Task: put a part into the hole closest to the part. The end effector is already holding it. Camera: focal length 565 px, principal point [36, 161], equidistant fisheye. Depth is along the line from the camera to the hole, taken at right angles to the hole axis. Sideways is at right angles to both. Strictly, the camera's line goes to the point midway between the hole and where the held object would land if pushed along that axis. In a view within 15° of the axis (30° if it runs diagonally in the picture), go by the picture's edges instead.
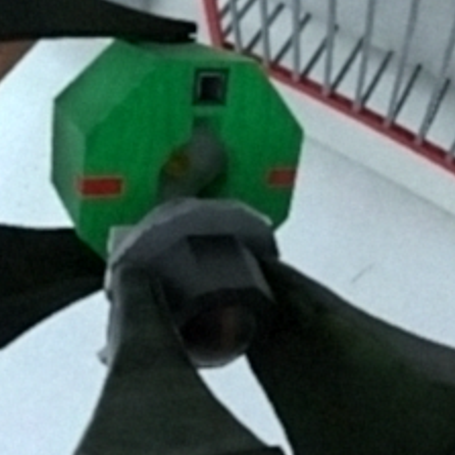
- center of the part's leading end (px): [178, 232]
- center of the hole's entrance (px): [199, 182]
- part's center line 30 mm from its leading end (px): [213, 325]
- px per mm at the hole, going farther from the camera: 3.1

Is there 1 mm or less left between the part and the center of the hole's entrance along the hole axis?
no
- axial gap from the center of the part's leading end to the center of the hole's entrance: 15.3 mm
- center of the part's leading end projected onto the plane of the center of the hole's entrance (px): [156, 207]
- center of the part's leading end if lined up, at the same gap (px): [225, 204]

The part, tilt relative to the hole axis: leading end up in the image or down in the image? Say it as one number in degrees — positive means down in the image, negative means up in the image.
-14

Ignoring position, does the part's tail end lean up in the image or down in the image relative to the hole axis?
down

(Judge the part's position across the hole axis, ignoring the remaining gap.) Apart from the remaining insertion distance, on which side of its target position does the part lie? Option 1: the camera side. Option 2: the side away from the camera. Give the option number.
1

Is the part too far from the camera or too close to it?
Too close to the camera, by 4.4 mm.

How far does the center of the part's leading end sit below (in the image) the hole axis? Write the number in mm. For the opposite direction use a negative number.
12.9

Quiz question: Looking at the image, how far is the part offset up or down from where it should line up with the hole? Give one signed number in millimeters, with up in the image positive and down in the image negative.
-12.9 mm
